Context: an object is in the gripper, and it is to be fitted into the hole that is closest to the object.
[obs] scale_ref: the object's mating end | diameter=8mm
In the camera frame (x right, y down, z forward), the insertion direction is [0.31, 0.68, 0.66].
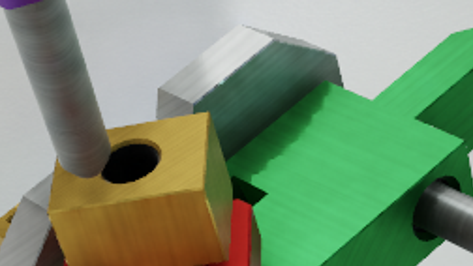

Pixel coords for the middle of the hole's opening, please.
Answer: [128, 161]

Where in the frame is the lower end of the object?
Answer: [88, 164]

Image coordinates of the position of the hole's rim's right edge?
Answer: [156, 151]

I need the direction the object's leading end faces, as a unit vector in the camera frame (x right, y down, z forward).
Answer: [0.21, 0.39, 0.90]

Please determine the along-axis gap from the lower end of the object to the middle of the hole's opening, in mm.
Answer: 4 mm

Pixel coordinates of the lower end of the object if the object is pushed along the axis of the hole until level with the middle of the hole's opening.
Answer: [95, 182]

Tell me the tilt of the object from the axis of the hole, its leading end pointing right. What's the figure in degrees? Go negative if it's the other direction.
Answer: -1

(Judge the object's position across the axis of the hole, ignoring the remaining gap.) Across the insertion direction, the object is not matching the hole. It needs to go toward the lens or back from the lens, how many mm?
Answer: Back from the lens, 2 mm.

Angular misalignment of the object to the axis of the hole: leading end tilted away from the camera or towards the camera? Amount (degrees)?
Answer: away, 22°

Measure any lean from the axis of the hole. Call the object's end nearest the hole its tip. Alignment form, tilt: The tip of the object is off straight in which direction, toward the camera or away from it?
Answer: The tip is off straight by 22° away from the camera.
